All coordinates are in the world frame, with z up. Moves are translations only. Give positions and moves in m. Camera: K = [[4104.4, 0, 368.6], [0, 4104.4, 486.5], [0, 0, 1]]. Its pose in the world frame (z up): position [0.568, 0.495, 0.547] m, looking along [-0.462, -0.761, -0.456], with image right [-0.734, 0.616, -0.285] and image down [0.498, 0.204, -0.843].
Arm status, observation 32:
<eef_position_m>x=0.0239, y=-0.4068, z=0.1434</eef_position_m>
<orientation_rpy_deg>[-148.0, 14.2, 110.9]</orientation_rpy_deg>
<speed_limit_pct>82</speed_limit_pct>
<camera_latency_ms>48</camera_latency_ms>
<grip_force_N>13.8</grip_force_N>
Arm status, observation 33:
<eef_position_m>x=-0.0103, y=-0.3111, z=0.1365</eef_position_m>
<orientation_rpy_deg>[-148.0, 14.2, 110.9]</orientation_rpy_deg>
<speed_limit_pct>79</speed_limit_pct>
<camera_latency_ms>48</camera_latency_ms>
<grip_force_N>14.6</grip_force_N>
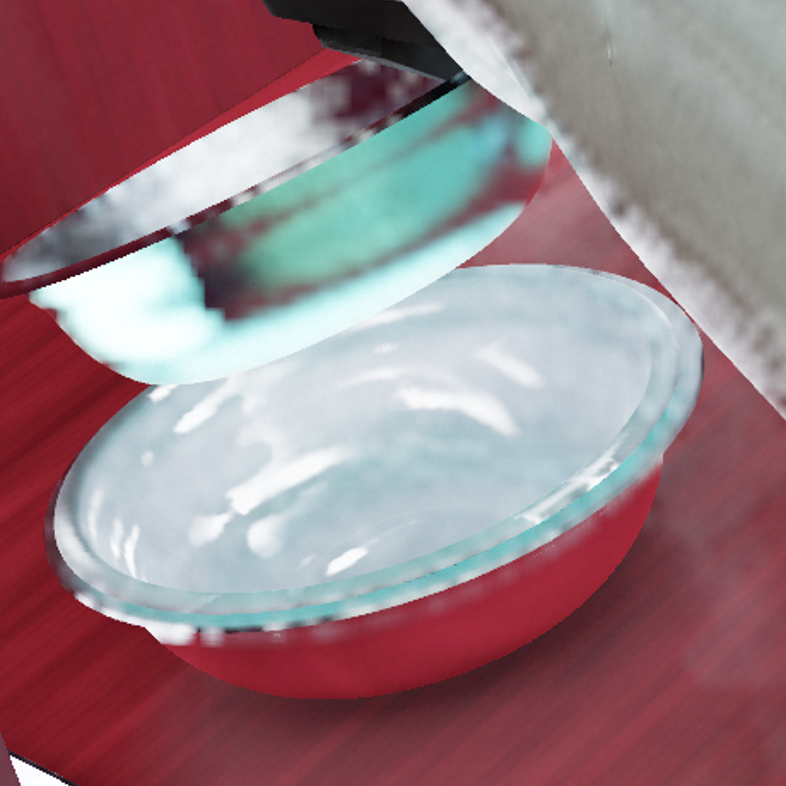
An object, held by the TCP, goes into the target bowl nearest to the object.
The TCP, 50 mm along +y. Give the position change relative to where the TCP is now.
x=0.0000, y=0.0500, z=0.0000
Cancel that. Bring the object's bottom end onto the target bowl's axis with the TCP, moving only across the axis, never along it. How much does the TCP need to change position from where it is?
x=0.0066, y=-0.0046, z=0.0000
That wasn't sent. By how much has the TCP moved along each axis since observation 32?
x=-0.0342, y=0.0957, z=-0.0069
